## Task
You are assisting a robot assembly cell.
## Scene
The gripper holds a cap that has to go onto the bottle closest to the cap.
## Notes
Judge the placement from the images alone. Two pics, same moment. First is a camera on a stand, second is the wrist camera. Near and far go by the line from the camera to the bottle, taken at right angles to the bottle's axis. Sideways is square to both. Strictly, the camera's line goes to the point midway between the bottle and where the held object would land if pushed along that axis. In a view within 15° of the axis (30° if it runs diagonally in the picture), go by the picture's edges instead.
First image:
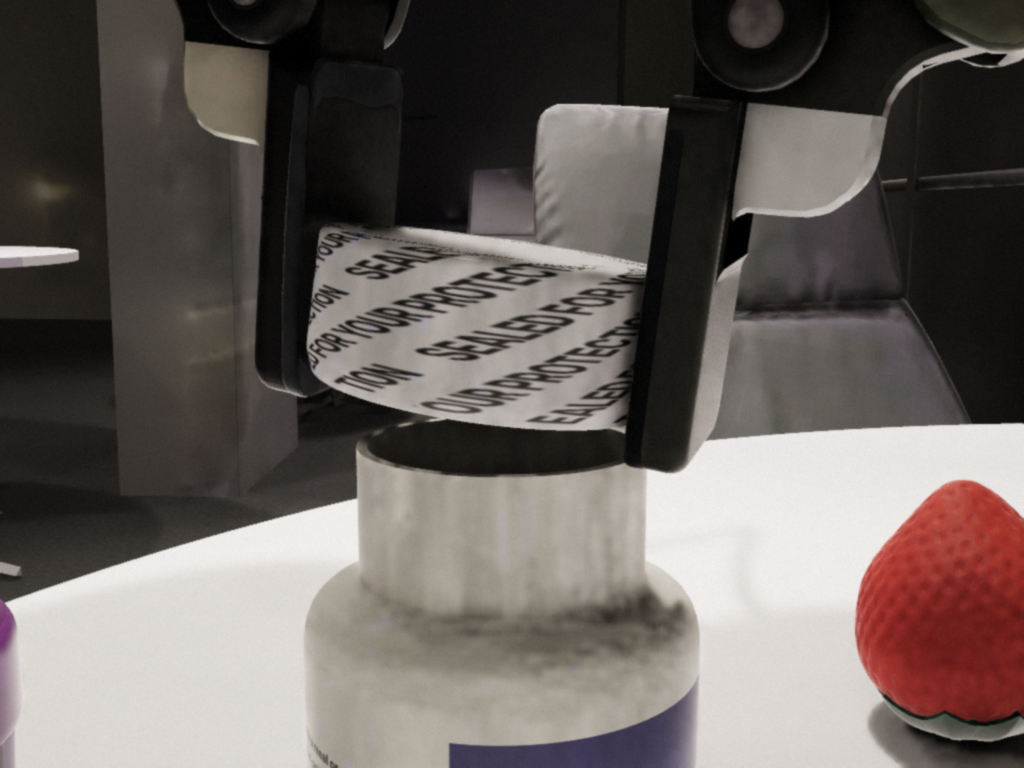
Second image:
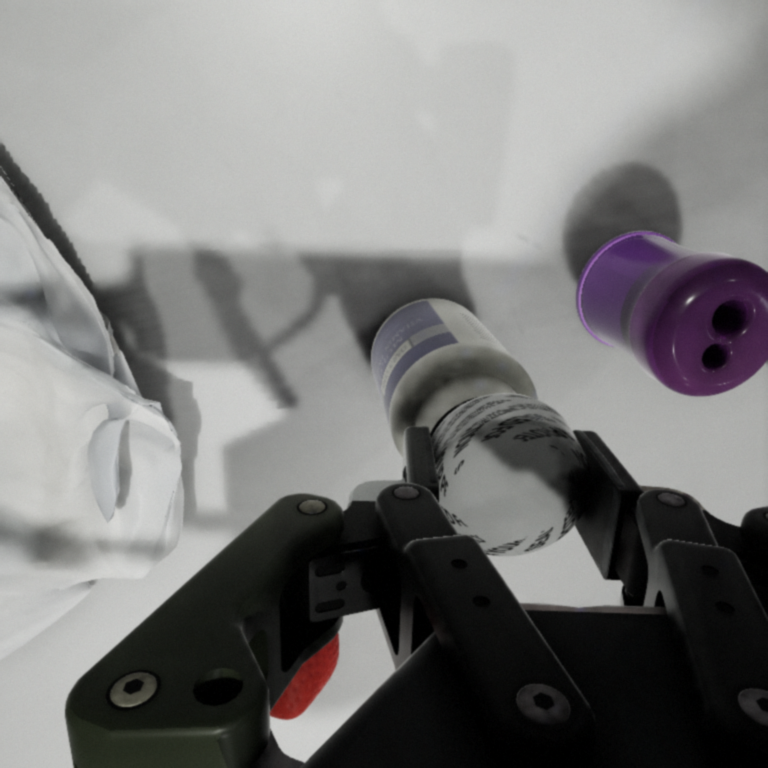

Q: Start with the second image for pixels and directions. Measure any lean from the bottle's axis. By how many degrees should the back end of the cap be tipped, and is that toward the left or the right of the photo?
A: 7°, toward the right.

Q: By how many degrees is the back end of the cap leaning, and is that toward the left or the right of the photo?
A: 7°, toward the left.

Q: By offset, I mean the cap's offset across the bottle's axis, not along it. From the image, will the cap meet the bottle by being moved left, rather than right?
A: Yes

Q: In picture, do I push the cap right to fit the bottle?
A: No

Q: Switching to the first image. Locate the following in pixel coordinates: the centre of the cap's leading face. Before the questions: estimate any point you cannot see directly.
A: (479, 388)

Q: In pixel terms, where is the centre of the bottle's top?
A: (502, 442)

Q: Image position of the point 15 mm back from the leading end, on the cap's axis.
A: (497, 257)

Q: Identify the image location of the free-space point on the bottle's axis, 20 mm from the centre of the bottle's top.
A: (502, 268)

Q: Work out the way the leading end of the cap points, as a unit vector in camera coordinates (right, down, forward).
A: [-0.14, 0.97, 0.18]

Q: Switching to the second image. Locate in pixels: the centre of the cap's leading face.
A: (499, 458)

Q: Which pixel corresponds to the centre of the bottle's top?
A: (484, 451)

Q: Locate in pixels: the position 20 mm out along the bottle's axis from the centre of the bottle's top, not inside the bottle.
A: (506, 489)

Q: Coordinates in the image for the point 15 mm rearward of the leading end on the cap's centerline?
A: (509, 489)

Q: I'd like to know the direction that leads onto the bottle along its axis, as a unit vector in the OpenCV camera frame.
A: [-0.12, -0.37, 0.92]

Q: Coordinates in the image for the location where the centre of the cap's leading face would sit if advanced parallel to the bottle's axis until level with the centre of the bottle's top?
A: (492, 446)

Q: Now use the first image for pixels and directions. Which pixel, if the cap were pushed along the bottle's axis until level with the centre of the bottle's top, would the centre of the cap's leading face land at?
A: (480, 443)

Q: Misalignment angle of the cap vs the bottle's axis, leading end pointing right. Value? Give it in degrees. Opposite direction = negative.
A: -8

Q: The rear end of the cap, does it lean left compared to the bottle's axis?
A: no

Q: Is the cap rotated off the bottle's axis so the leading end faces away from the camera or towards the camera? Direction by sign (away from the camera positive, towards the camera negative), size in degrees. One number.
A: 1
